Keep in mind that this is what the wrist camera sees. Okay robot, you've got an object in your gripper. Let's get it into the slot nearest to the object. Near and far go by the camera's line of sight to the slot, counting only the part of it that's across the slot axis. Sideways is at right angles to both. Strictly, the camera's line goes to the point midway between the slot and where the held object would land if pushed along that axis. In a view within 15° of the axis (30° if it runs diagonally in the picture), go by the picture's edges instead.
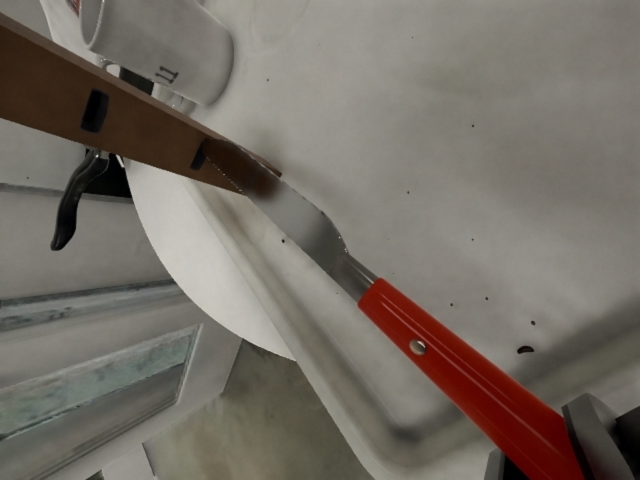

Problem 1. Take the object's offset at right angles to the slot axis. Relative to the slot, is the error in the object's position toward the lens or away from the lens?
Toward the lens

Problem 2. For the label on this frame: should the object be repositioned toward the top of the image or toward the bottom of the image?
Bottom

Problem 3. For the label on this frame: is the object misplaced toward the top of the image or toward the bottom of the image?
Top

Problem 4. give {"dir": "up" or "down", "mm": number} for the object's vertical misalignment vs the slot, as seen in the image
{"dir": "up", "mm": 8.2}

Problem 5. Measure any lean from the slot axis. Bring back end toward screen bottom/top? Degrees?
Toward screen bottom, 2°
